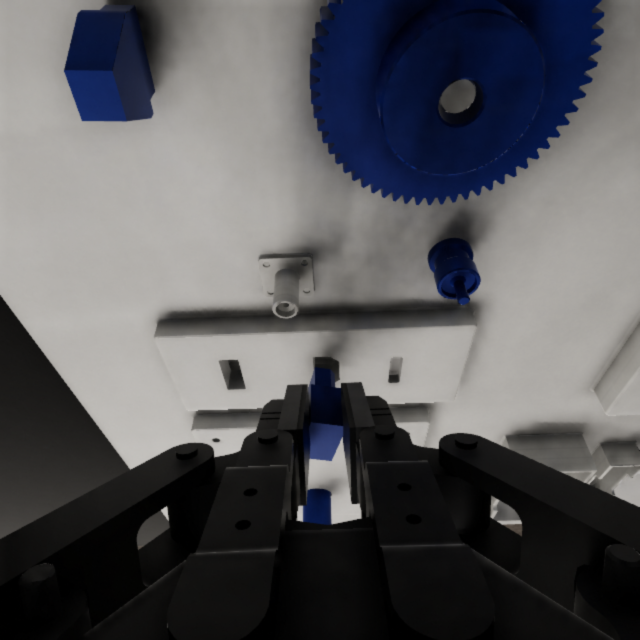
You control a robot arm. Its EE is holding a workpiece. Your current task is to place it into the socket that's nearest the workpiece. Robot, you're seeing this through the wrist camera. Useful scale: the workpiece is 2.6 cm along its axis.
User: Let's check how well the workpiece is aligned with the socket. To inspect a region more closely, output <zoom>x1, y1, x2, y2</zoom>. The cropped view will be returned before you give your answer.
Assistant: <zoom>230, 320, 410, 500</zoom>
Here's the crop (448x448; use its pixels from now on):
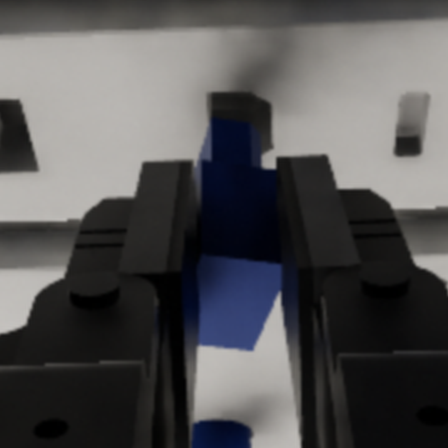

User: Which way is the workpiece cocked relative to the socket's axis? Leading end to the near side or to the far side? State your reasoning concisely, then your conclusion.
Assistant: If it were straight, the workpiece would be seen about 55° from end-on
It's seen about 50° from end-on
Its tail end leans 55 - 50 = 5° to the near side, so its leading end points to the far side
So: Far side

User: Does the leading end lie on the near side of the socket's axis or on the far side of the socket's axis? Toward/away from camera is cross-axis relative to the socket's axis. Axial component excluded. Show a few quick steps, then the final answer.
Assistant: Leading end at (225, 156), socket at (240, 128)
Gap along the axis ≈ 7.6 mm
Pushed straight in, it lands at (224, 117)
Its miss has a component of 12.1 px to the near side
Scale that way ≈ 3.84 px/mm
Offset = 12.1 / 3.84 = 3.2 mm
So: Near side

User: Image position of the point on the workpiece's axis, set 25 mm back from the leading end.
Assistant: (228, 297)

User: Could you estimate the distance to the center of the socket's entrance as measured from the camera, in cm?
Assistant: 18.6 cm

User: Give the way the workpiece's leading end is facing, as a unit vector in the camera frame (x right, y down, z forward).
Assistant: [-0.02, -0.67, 0.74]
